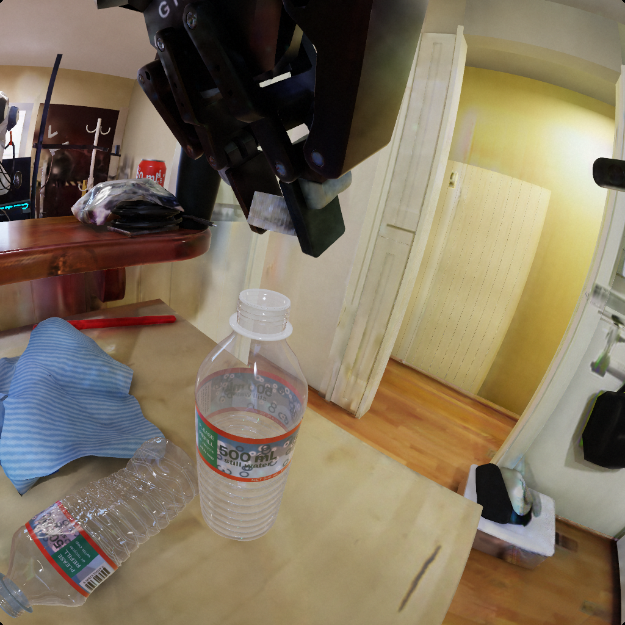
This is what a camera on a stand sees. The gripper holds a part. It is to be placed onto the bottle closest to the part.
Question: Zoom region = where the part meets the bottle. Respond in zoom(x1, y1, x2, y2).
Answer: zoom(210, 170, 360, 320)
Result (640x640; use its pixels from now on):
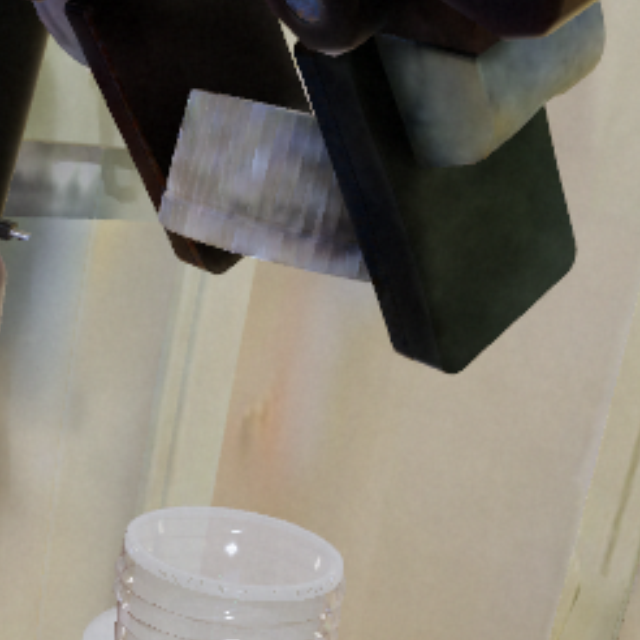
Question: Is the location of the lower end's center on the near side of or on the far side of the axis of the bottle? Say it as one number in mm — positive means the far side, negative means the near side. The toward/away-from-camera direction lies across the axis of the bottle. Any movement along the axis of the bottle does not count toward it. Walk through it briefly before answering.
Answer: Lower end at (295, 251), bottle at (236, 544)
Gap along the axis ≈ 33.2 mm
Pushed straight on, it lands at (241, 541)
Its miss has a component of 4.6 px to the far side
Scale that way ≈ 3.06 px/mm
Offset = 4.6 / 3.06 = 1.5 mm
Answer: 1.5
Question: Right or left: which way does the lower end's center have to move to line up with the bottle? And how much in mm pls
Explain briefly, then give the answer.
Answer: Lower end at (295, 251), bottle at (236, 544)
Gap along the axis ≈ 33.2 mm
Pushed straight on, it lands at (241, 541)
Its miss has a component of 4.8 px right
Scale that way ≈ 8.83 px/mm
Offset = 4.8 / 8.83 = 0.5 mm
Answer: left, 0.5 mm
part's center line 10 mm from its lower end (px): (318, 160)
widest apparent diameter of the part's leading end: 284 px
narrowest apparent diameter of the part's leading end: 32 px
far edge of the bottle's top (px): (242, 509)
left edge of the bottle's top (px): (126, 525)
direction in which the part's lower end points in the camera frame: [-0.26, 0.90, 0.34]
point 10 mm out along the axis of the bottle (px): (251, 460)
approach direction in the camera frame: [-0.22, 0.91, 0.36]
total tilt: 3°
